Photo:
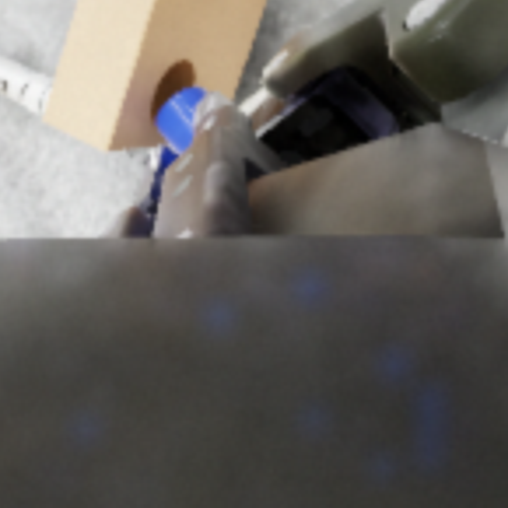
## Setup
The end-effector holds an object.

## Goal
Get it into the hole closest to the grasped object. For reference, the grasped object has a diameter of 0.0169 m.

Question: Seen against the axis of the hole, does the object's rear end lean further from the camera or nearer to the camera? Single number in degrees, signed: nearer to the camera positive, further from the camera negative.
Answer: +5

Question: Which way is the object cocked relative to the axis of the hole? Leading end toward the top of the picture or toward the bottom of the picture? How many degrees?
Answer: 23 degrees up

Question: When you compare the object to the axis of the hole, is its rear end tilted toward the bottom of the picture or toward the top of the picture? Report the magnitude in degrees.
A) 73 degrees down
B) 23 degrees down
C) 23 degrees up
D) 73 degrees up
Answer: B

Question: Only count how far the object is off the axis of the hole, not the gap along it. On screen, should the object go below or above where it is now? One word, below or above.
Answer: above

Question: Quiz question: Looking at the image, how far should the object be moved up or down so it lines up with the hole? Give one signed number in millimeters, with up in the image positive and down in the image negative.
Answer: +3 mm

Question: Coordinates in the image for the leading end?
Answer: [181, 109]

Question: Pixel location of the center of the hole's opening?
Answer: [173, 95]

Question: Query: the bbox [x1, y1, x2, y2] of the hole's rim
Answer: [150, 59, 194, 129]

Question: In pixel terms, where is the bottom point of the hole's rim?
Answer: [158, 129]

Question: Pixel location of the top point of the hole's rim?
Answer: [188, 60]

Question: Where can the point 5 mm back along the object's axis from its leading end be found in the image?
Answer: [191, 121]

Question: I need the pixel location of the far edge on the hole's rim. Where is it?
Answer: [189, 102]

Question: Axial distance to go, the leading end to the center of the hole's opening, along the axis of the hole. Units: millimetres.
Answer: 5 mm

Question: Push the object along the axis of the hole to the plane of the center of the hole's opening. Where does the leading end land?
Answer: [165, 102]

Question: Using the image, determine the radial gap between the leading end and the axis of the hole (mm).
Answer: 4
